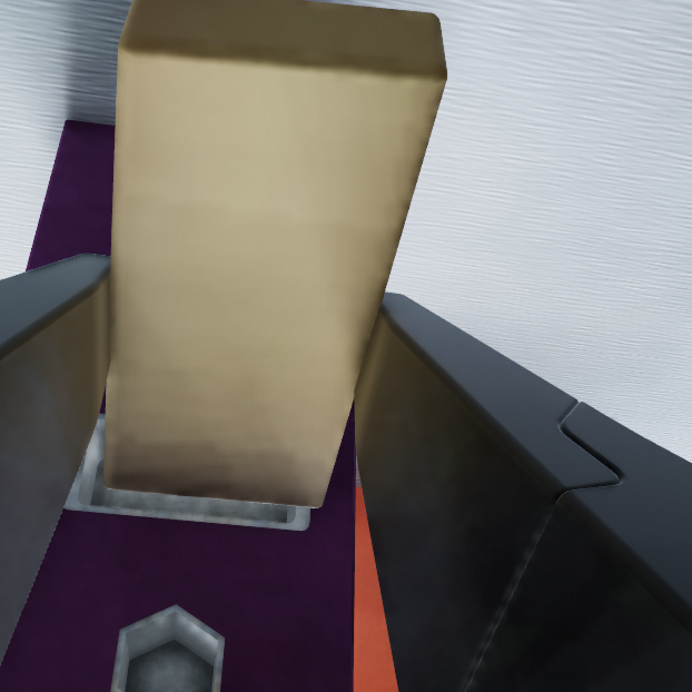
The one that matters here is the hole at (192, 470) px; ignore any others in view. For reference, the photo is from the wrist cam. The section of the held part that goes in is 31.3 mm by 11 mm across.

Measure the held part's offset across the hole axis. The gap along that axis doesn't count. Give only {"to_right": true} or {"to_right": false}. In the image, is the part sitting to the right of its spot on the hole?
{"to_right": true}
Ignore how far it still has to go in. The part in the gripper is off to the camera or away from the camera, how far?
To the camera, 12 mm.
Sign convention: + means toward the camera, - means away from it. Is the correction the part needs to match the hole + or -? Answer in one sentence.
The correction is -.
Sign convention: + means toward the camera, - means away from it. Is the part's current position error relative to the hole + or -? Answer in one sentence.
The error is +.
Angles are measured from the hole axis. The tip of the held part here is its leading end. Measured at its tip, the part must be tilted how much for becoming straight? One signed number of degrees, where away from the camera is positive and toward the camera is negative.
+8°
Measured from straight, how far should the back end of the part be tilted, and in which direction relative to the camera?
8°, toward the camera
